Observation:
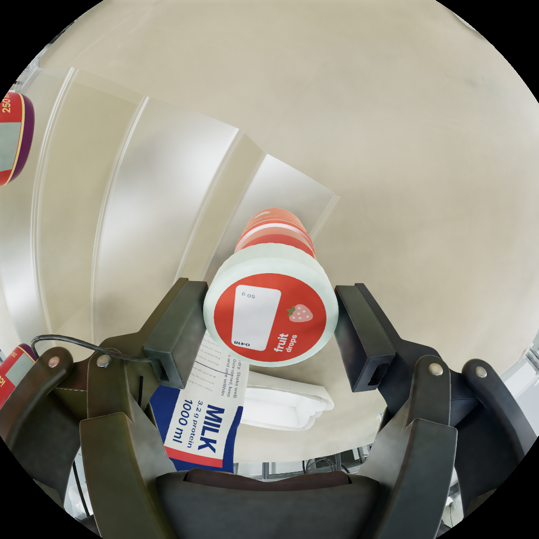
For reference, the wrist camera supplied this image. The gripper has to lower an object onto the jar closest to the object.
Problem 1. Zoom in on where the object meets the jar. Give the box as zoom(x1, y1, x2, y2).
zoom(210, 140, 410, 340)
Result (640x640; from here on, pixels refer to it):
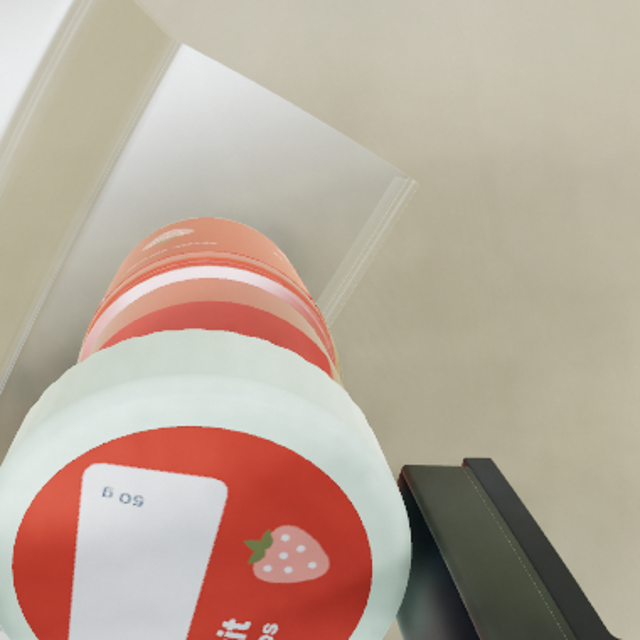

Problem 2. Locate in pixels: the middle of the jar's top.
(209, 441)

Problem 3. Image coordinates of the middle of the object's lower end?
(195, 513)

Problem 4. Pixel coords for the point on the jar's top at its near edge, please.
(206, 299)

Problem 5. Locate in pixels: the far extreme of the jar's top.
(212, 558)

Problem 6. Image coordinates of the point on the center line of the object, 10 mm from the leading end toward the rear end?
(194, 554)

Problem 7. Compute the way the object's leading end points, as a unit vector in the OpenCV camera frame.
[0.02, -0.42, 0.91]

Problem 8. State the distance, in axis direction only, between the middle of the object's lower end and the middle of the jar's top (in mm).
18.1

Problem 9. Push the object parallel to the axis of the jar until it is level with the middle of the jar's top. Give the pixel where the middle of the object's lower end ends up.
(195, 454)

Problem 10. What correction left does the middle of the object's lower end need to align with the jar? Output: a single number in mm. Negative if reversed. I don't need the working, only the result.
-2.5

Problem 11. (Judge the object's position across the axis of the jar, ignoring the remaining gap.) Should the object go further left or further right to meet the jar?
right

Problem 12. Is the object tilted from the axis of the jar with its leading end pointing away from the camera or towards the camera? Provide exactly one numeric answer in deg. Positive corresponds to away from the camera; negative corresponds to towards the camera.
-0.4

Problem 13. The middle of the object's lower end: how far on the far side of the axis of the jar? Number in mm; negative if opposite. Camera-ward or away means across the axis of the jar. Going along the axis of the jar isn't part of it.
+2.5

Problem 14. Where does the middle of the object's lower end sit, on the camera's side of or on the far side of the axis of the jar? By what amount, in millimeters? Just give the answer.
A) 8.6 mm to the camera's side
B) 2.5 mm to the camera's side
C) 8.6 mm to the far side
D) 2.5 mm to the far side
D

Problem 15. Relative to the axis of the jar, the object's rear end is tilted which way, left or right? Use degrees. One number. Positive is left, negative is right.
+0.8
